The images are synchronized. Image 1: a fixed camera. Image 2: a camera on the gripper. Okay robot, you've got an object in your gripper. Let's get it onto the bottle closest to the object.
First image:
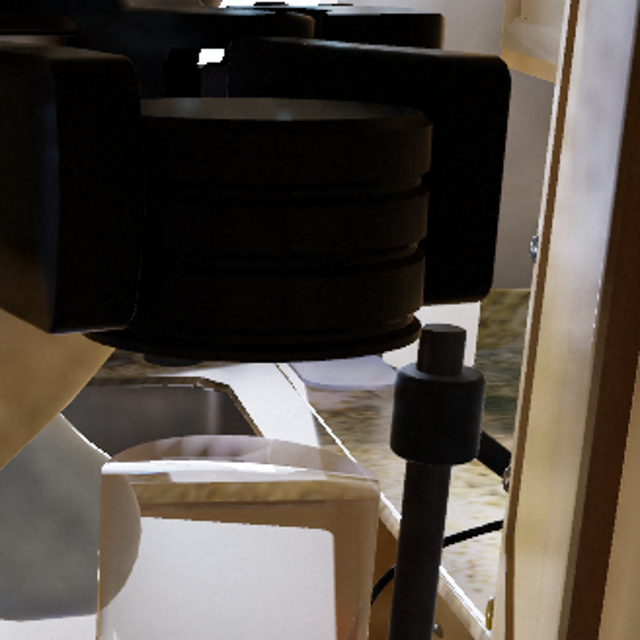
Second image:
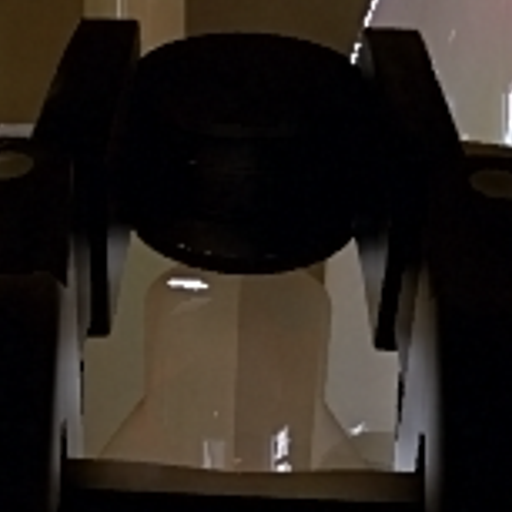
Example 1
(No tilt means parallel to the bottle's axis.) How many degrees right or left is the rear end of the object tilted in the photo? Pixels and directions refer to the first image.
2° left.
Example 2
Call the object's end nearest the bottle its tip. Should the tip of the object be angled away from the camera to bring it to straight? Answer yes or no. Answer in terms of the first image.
yes
